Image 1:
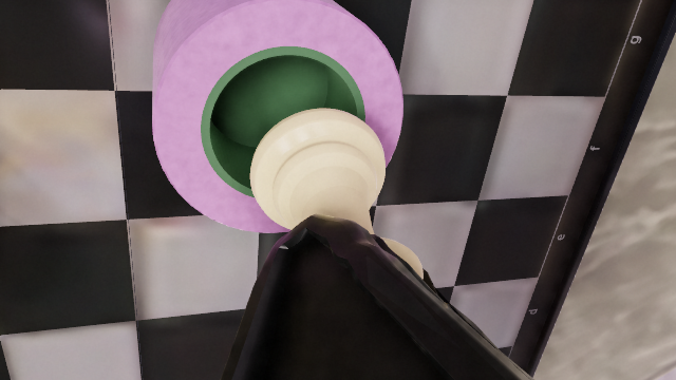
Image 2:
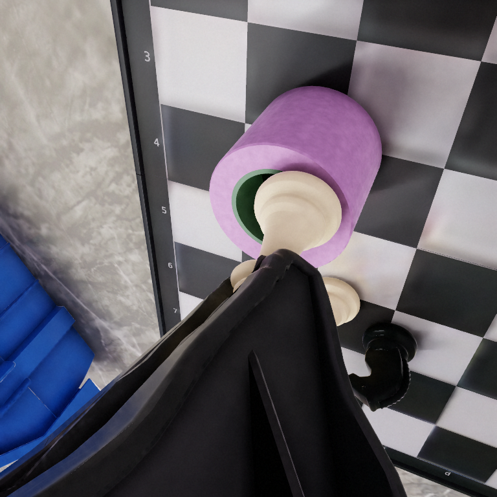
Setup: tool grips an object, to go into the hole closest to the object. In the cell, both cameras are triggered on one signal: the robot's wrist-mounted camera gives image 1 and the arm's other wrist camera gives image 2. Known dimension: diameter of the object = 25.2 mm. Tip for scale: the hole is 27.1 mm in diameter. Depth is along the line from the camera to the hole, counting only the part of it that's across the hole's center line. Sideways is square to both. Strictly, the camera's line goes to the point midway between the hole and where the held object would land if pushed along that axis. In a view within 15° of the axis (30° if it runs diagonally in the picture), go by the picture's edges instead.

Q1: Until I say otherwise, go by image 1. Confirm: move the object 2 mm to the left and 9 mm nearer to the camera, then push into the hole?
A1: Not yet. Swing the object's back end 4° to the right and 2° nearer to the camera, pivoting on its leading end. Then make that move, and slide it straight in.

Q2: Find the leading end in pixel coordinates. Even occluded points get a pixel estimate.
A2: (316, 166)

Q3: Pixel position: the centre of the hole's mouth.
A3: (286, 129)

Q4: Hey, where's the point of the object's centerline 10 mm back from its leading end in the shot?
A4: (328, 196)

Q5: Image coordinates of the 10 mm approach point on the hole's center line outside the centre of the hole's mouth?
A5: (298, 153)

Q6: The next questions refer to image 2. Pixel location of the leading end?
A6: (299, 206)

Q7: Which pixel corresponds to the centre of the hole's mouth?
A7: (277, 212)

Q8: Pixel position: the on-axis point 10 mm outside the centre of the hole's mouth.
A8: (264, 232)

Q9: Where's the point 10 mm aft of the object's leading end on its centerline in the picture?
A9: (289, 228)

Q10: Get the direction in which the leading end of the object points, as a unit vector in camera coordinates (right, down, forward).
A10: [0.33, -0.66, 0.68]

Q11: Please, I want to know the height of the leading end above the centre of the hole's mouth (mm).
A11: 2 mm

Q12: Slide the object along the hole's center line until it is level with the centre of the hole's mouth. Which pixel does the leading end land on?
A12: (300, 203)

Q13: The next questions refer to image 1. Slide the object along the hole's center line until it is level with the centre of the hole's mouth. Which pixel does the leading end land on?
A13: (314, 162)

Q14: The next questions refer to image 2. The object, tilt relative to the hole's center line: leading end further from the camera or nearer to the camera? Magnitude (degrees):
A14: nearer, 1°

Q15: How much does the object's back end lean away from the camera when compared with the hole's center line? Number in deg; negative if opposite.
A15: 1
